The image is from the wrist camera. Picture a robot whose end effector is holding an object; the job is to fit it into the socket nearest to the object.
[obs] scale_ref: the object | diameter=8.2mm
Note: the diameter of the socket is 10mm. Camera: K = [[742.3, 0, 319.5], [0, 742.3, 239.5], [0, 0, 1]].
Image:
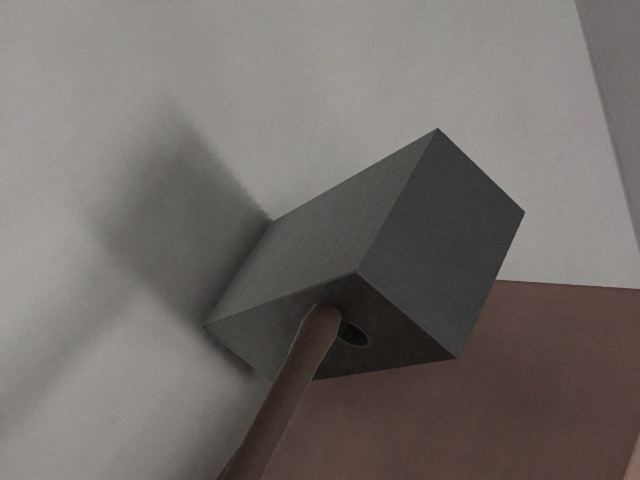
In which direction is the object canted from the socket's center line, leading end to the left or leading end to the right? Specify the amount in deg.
2° left
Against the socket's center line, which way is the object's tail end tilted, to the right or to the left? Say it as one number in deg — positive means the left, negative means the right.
-2
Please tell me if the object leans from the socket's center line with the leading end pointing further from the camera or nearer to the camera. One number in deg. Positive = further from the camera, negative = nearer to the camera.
+10
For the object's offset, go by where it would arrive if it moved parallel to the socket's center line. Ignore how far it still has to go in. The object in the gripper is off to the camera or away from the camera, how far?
To the camera, 7.2 mm.
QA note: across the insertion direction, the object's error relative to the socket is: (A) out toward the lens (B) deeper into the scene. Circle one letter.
A
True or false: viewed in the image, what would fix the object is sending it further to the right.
True
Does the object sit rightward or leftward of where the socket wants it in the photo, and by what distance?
Leftward, 6.5 mm
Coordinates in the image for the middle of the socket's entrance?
[348, 333]
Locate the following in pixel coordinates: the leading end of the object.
[327, 312]
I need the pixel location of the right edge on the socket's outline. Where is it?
[367, 344]
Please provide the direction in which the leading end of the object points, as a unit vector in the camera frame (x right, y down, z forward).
[0.39, -0.68, 0.63]
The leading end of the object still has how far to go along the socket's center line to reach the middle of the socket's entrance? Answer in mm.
1.5 mm
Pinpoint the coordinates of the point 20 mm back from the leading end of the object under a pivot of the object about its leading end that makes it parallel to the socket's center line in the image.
[284, 387]
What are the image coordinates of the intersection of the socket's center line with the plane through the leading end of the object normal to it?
[345, 338]
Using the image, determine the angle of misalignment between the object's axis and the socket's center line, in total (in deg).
10
